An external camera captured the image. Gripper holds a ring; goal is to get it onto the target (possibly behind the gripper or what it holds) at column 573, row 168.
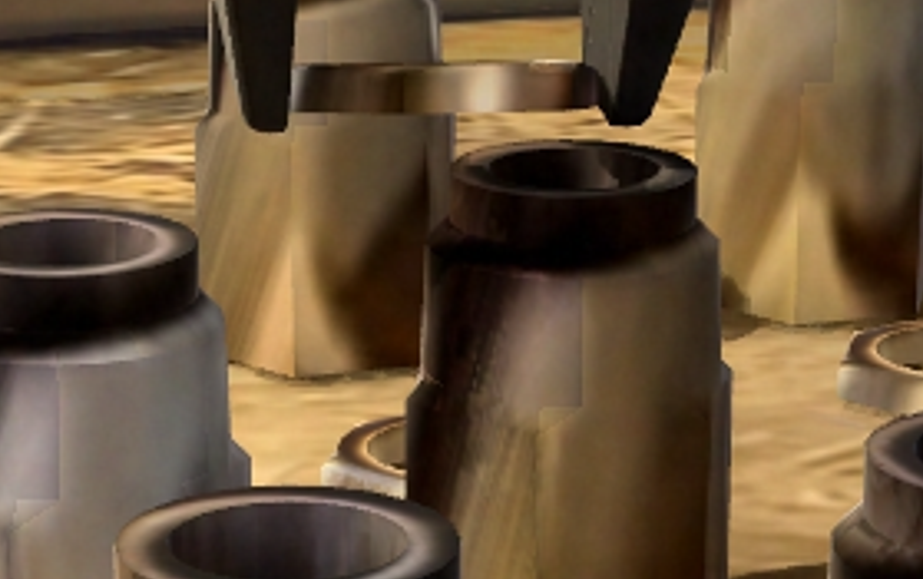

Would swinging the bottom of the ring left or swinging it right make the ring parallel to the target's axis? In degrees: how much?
1° left

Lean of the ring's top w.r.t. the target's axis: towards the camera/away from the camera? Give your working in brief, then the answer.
If it were straight, the ring would be seen about 77° from end-on
It's seen about 89° from end-on
Its top leans 89 - 77 = 12° away from the camera, so its bottom points towards the camera
Answer: away

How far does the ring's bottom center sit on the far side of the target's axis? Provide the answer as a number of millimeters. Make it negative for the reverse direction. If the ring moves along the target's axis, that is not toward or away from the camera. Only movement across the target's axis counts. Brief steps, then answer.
Bottom at (440,109), target at (573,168)
Gap along the axis ≈ 4.1 mm
Pushed straight on, it lands at (440,156)
Its miss has a component of 11.0 px away from the camera
Scale that way ≈ 2.77 px/mm
Offset = 11.0 / 2.77 = 4.0 mm
Answer: 4.0
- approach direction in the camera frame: [0.00, 0.96, 0.28]
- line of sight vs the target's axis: 76°
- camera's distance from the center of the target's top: 32.1 cm
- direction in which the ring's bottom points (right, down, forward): [0.01, 1.00, 0.08]
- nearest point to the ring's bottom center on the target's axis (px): (573,120)
